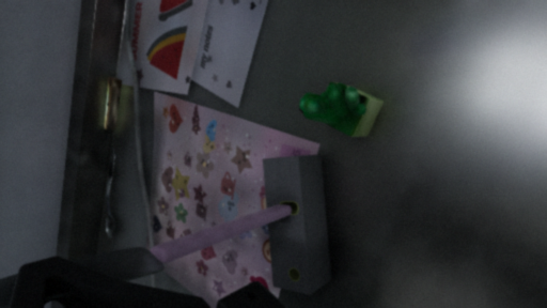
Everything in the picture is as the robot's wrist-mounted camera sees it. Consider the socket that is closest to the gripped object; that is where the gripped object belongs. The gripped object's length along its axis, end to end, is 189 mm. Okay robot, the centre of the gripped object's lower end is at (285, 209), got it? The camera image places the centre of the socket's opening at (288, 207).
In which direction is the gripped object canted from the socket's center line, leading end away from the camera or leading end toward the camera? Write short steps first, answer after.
If it were straight, the gripped object would be seen about 38° from end-on
It's seen about 40° from end-on
Its rear end leans 40 - 38 = 2° away from the camera, so its leading end points toward the camera
So: toward
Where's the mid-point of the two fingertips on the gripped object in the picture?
(38, 267)
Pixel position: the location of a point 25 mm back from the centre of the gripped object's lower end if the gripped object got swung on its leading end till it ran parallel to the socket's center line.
(264, 215)
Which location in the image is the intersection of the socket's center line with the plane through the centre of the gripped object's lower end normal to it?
(287, 208)
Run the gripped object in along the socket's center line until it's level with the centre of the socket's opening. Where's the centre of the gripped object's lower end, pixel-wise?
(286, 208)
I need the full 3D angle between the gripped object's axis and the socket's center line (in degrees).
3 deg
